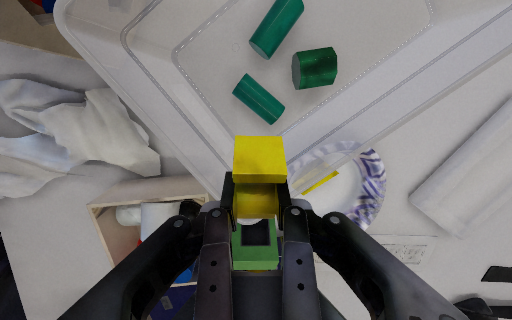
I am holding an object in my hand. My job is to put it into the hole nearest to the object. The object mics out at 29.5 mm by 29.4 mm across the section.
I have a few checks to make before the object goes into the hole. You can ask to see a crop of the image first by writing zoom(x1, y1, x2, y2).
zoom(140, 90, 330, 280)
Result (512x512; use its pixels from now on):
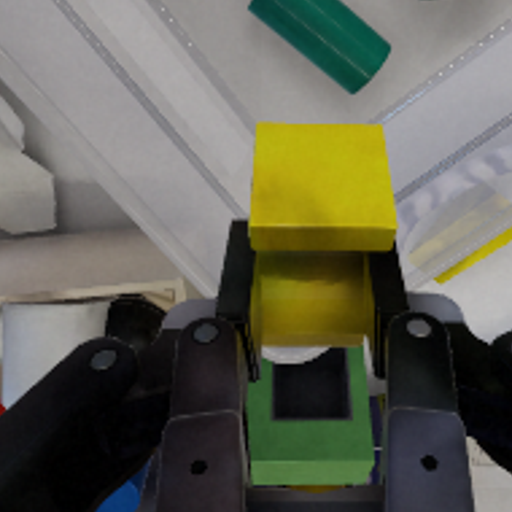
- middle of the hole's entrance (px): (311, 380)
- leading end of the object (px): (309, 299)
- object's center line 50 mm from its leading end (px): (319, 194)
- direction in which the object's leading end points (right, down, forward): [-0.05, 0.63, 0.77]
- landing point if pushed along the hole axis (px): (299, 401)
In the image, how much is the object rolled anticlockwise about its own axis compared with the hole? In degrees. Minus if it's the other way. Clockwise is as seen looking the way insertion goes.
-0.2
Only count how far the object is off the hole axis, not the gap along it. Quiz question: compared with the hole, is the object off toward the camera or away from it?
Toward it
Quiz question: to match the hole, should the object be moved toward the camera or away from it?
Away from it
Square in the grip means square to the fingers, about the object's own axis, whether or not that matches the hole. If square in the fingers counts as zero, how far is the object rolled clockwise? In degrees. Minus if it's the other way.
-0.3
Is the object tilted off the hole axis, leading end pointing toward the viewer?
no
